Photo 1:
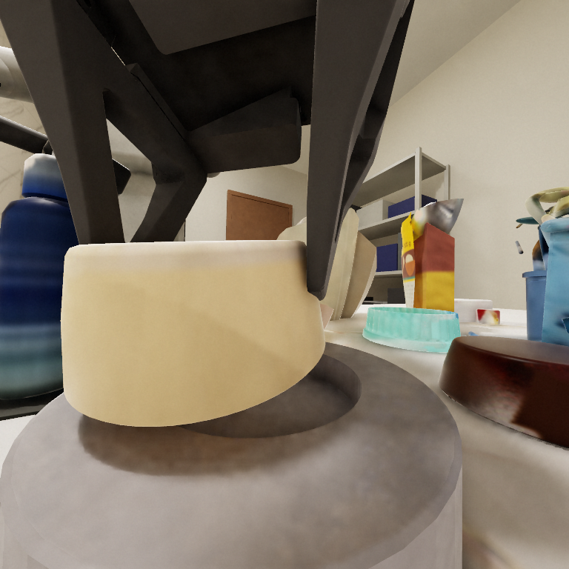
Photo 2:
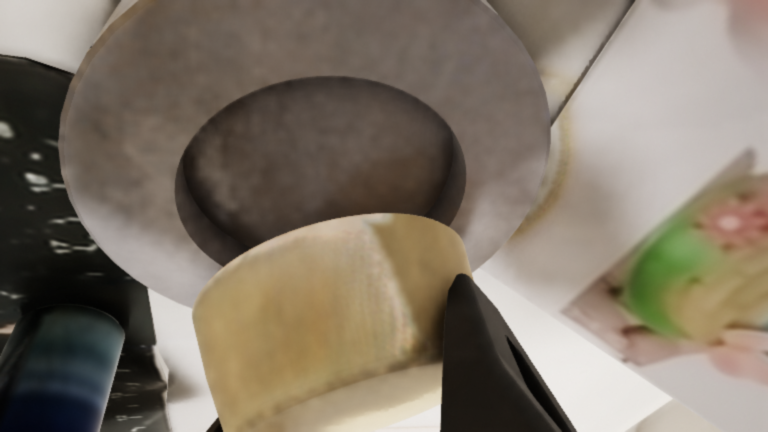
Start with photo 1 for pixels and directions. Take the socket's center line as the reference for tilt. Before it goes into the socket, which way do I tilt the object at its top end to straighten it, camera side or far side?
Far side
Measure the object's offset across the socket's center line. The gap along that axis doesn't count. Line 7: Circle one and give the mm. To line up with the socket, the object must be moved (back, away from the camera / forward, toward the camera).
Back, away from the camera, 7.9 mm
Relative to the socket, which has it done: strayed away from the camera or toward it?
toward
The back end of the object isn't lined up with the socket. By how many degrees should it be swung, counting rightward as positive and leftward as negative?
+5°
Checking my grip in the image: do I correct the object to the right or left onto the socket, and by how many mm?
Right, 14.4 mm
